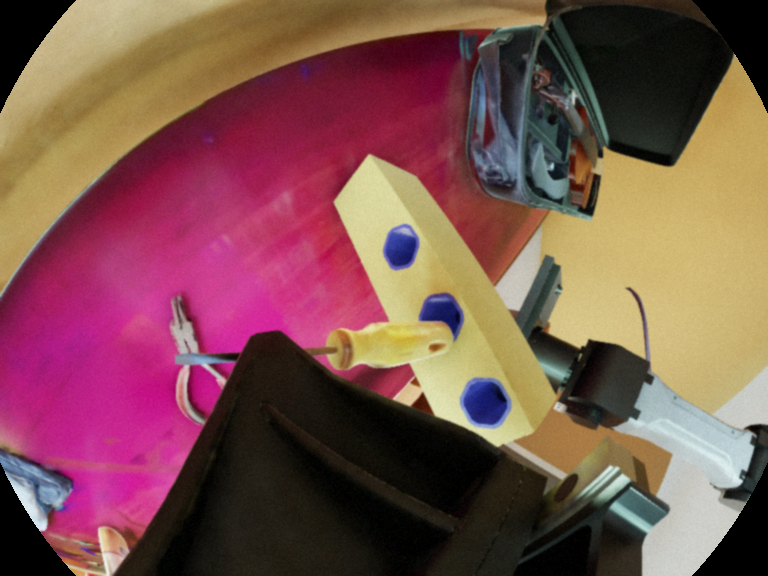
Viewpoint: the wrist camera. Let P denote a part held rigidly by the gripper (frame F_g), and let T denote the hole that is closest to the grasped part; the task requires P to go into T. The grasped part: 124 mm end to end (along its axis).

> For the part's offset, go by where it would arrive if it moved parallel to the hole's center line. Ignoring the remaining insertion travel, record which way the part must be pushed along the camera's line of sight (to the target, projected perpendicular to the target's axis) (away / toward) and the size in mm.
Away, 2.1 mm
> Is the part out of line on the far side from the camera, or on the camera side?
On the camera side, 2.1 mm.
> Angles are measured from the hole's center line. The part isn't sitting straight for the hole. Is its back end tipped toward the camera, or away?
Away
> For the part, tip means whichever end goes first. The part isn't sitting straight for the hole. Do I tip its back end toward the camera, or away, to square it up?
Toward
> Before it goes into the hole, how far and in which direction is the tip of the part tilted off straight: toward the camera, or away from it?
2° toward the camera
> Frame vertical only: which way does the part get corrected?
Toward the top
